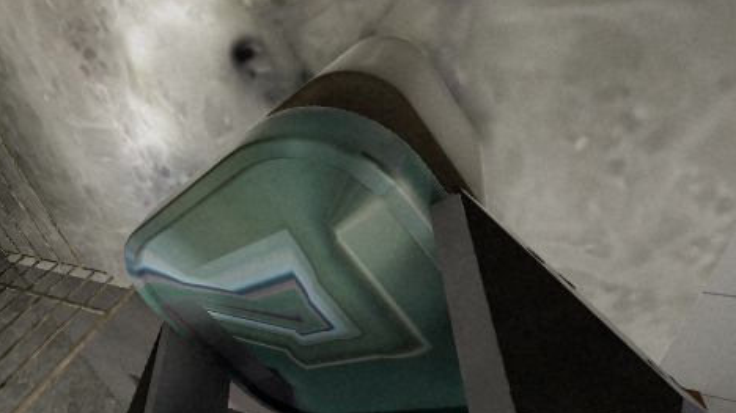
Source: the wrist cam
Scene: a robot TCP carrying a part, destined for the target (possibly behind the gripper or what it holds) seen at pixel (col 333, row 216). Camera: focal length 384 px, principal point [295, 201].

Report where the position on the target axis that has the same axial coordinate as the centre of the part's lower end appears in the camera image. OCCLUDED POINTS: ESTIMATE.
[295, 291]

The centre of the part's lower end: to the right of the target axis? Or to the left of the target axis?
right

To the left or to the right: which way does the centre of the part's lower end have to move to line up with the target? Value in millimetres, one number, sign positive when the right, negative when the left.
-4.8

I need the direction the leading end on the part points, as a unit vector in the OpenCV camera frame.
[0.36, -0.56, 0.75]

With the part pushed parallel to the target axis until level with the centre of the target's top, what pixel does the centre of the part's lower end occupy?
[348, 213]

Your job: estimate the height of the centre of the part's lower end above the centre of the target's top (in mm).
39.3

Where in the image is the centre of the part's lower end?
[313, 290]

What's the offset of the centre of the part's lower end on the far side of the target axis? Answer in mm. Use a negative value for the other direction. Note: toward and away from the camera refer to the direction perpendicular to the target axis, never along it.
-4.6

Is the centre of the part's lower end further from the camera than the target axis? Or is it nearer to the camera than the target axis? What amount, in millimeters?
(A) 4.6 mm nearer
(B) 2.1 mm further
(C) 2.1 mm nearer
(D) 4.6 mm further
A

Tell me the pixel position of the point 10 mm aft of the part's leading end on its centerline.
[301, 316]
